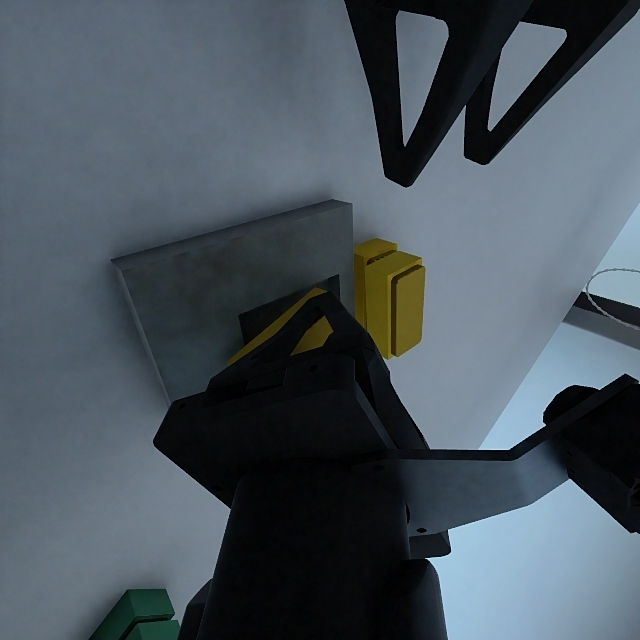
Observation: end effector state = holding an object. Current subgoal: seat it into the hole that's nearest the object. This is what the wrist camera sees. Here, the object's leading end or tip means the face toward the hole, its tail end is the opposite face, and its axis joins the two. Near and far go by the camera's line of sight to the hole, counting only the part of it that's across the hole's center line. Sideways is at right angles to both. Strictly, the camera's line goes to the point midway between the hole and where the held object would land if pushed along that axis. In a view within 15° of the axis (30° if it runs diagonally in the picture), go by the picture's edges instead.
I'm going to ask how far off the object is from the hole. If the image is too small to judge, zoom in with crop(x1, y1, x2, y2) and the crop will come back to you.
crop(170, 230, 400, 460)
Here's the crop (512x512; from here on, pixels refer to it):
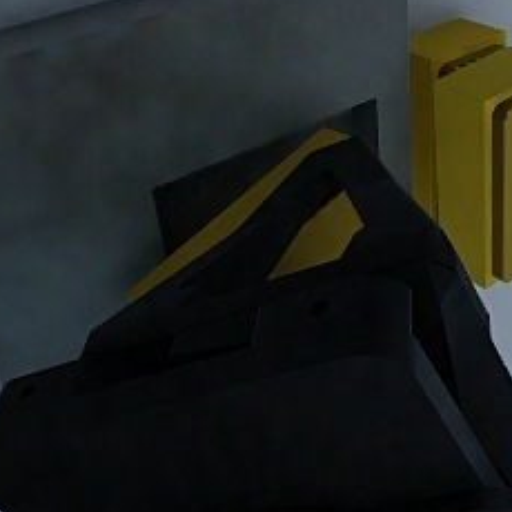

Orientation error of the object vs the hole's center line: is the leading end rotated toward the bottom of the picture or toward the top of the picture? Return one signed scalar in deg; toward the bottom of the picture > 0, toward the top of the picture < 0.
2

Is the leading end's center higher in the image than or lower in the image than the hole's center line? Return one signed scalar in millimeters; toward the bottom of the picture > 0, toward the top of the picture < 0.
13.6

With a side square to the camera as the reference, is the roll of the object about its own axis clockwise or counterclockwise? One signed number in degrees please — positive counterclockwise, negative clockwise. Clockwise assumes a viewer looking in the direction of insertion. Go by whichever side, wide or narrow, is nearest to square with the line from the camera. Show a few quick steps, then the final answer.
Across its leading end, its midline runs from (162, 337) to (350, 172)
Square to the camera, that would run from (187, 357) to (330, 149)
So it's rolled about 17° clockwise
So: -17

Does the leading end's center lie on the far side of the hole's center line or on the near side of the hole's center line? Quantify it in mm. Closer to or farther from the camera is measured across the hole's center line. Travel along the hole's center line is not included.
2.3 mm to the near side

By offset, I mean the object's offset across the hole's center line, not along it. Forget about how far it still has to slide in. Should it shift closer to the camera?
No

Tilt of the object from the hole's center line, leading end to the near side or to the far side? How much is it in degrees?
11° to the far side

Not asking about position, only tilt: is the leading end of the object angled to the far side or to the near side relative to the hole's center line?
far side

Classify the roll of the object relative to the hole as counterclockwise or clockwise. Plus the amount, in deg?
20° counterclockwise
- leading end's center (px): (260, 251)
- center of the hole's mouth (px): (281, 201)
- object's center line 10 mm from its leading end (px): (279, 264)
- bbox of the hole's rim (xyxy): [151, 96, 381, 313]
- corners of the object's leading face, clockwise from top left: (124, 293), (323, 126), (375, 216), (196, 377)
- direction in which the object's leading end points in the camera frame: [-0.53, -0.26, 0.81]
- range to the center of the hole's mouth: 21.7 cm
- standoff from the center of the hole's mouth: 6.6 mm
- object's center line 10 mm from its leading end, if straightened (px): (283, 268)
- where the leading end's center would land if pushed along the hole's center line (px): (245, 241)
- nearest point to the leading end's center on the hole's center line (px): (296, 211)
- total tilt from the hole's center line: 11°
